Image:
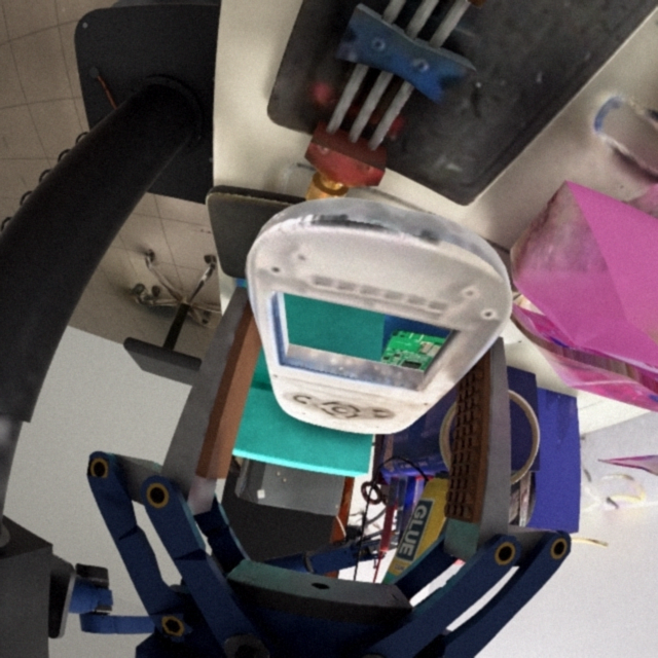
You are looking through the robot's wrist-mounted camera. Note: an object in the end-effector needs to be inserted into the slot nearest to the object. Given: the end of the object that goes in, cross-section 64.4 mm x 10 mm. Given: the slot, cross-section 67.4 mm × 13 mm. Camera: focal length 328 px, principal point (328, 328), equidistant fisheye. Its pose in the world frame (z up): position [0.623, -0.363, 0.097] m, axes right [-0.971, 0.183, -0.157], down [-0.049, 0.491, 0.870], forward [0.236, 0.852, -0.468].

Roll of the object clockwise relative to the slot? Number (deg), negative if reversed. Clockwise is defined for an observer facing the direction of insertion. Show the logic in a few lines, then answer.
Across its leading end, its midline runs from (317, 417) to (363, 426)
Matched to the slot, that would run from (316, 418) to (364, 425)
So it's rolled about 2° clockwise
So: +2
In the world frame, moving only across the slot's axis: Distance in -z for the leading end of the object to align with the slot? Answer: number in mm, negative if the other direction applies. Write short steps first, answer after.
Move right ≈ -26.1 mm, along [-0.95, 0.26, -0.16]
Move down in the image ≈ -22.0 mm, along [-0.15, 0.04, 0.99]
z: -26.1 × -0.16 + -22.0 × 0.99 = -17.6 mm
So: +17.6
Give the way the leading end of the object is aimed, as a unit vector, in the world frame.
[0.24, 0.97, 0.10]
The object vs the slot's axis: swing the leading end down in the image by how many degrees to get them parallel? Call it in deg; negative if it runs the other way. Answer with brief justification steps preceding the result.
Leading end at (340, 422)
50 mm back along its center line: (353, 385)
If it were straight, that would be at (354, 397)
The difference has a component of 12.0 px up in the image
At about 2.43 px/mm, that's 12.0 / 2.43 = 4.9 mm
Its tail end leans asin(4.9 / 50) = 6° that way, so its leading end points down in the image
So: -6
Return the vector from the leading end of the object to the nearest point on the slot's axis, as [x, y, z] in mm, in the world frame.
[28.2, -7.6, -17.7]
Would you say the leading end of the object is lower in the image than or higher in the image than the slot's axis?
Lower
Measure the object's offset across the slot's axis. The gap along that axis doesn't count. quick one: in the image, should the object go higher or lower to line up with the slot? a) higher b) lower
a
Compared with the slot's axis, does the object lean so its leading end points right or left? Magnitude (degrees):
0 degrees
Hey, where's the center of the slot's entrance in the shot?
(293, 384)
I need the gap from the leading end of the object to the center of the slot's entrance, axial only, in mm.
4.1
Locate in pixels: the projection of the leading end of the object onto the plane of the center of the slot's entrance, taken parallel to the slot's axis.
(339, 423)
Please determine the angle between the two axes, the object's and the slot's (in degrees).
6
